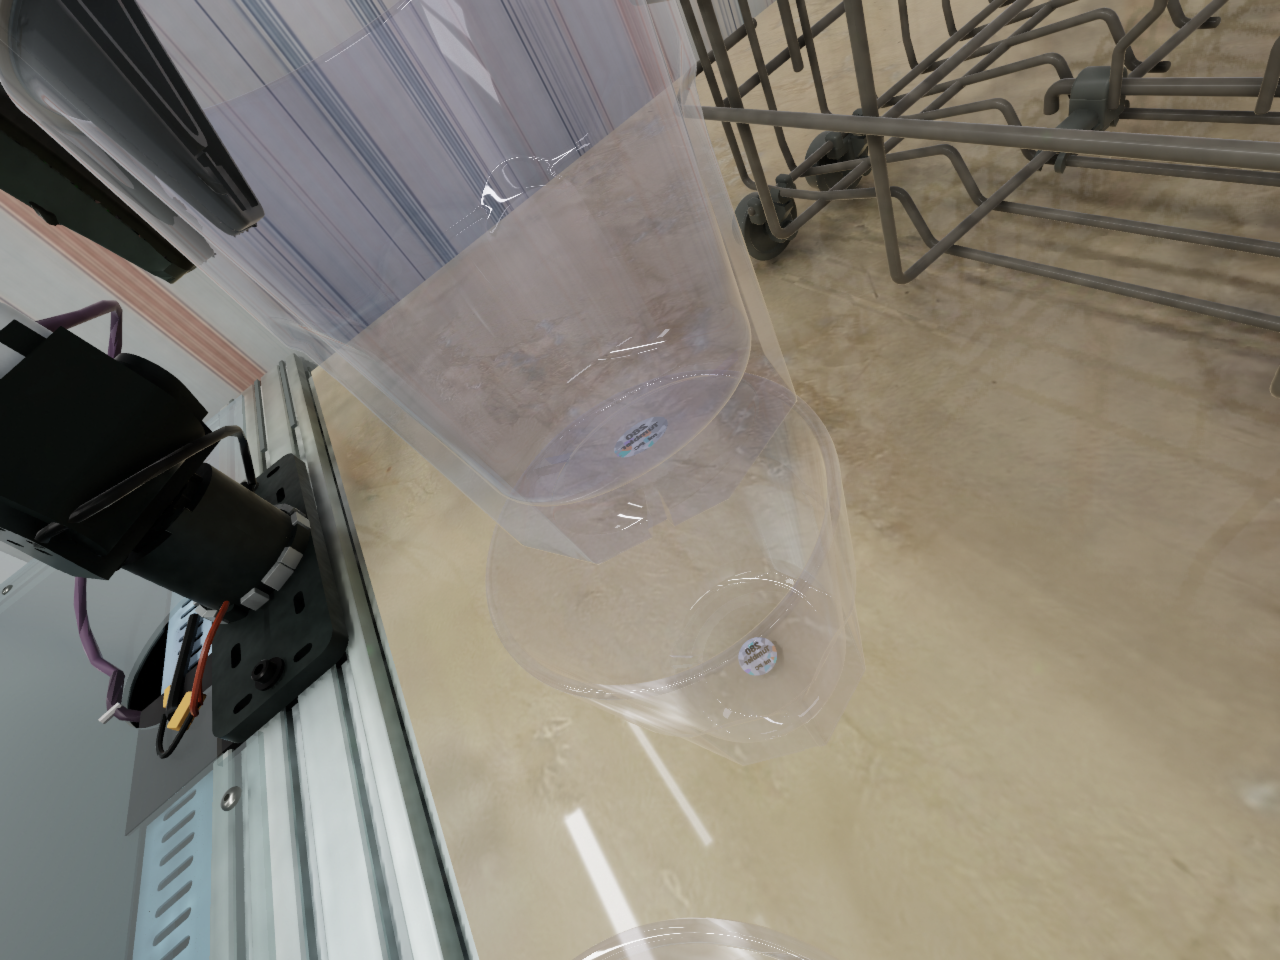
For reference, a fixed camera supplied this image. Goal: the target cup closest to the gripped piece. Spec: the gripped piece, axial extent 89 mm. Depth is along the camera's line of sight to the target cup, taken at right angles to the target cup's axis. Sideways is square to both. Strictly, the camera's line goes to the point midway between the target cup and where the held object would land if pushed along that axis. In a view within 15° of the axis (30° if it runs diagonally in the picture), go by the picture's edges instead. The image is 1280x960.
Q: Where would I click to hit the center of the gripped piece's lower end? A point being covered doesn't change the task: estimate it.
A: [648, 448]
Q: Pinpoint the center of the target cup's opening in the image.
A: [643, 505]
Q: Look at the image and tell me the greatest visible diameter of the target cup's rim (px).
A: 366
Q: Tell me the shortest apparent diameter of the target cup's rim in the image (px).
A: 268
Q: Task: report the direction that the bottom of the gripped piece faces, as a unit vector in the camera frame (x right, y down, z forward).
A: [0.50, 0.72, 0.48]
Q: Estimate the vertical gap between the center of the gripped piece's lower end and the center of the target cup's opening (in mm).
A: 11.2
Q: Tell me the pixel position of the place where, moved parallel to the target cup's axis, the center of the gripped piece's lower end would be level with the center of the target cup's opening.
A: [669, 479]
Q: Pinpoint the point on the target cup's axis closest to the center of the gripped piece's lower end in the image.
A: [620, 474]
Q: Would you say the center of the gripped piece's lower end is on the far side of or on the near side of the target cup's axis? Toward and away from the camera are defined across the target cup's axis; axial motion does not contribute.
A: Far side
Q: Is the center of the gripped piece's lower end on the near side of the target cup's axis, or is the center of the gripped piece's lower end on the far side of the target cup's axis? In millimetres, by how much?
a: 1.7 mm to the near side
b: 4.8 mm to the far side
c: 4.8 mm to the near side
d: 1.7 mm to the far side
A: d
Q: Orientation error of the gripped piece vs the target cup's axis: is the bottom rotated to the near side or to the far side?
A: Near side
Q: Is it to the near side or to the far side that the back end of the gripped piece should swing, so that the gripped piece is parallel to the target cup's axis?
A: Near side
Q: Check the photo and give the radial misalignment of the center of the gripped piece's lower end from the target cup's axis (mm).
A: 8.1
